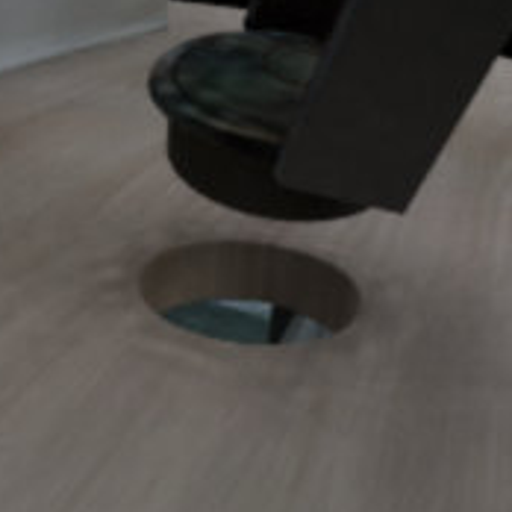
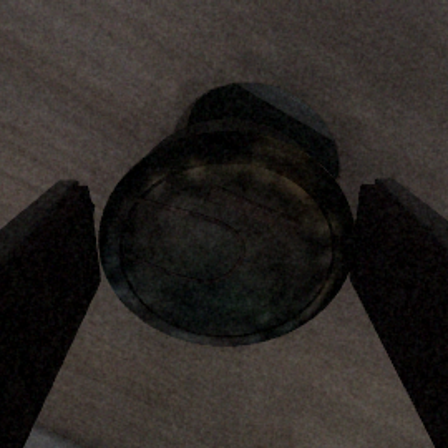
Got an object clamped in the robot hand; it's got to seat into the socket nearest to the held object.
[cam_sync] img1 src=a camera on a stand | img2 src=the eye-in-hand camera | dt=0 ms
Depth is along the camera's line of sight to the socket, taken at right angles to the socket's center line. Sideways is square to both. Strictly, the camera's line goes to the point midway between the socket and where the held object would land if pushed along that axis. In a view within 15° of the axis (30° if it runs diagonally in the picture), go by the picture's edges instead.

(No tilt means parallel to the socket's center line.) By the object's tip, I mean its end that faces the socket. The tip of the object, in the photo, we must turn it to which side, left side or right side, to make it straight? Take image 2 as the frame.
right

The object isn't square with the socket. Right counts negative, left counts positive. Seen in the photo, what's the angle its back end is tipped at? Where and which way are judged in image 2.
-14°

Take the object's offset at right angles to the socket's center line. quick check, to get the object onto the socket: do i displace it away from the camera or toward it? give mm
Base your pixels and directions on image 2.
away from the camera, 2.8 mm
